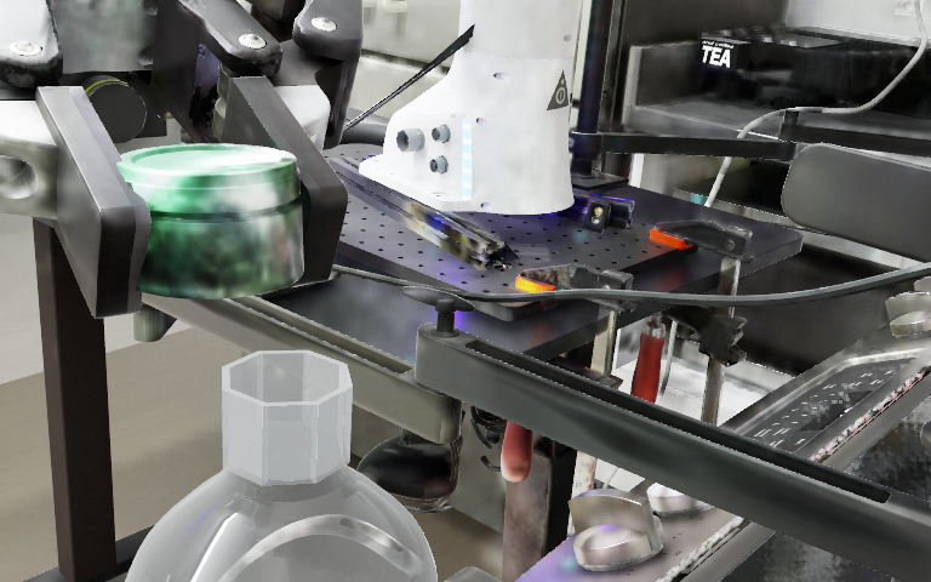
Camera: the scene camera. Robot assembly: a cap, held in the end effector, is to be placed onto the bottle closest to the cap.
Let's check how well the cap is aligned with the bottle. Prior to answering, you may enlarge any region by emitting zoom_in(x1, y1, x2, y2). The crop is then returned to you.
zoom_in(0, 32, 550, 582)
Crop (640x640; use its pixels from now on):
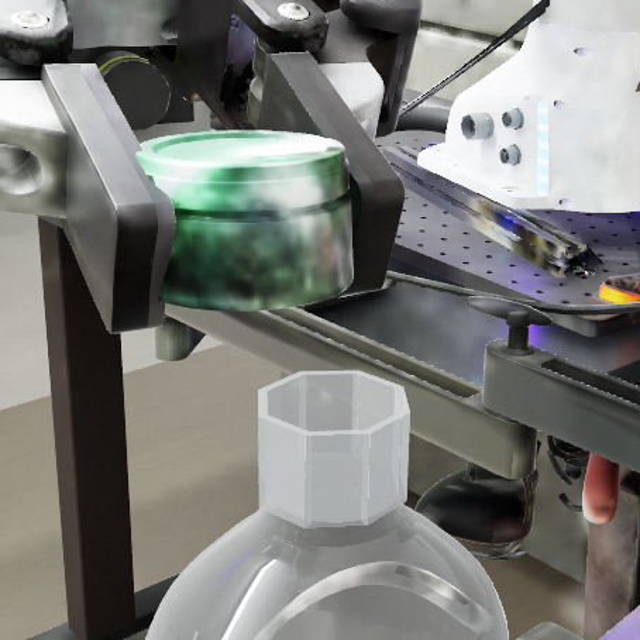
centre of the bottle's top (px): [333, 400]
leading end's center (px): [248, 280]
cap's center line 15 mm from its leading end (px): [244, 180]
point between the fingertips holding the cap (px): [262, 260]
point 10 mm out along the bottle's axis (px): [333, 343]
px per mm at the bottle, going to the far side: 2.7
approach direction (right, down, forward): [-0.07, 0.93, 0.35]
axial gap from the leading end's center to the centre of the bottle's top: 22.7 mm
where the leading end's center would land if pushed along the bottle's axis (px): [250, 419]
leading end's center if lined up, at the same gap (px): [334, 267]
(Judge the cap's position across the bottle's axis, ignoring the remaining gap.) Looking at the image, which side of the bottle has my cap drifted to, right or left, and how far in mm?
Left, 12.7 mm
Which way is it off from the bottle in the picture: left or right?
Left
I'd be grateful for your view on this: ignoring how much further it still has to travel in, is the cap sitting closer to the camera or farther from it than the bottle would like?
closer
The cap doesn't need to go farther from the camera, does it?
Yes, it does.
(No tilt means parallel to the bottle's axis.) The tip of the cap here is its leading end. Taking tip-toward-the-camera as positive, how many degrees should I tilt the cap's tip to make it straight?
-4 degrees
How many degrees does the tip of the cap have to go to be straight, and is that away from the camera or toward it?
4°, away from the camera
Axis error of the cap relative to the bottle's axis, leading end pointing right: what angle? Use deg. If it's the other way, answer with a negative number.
2
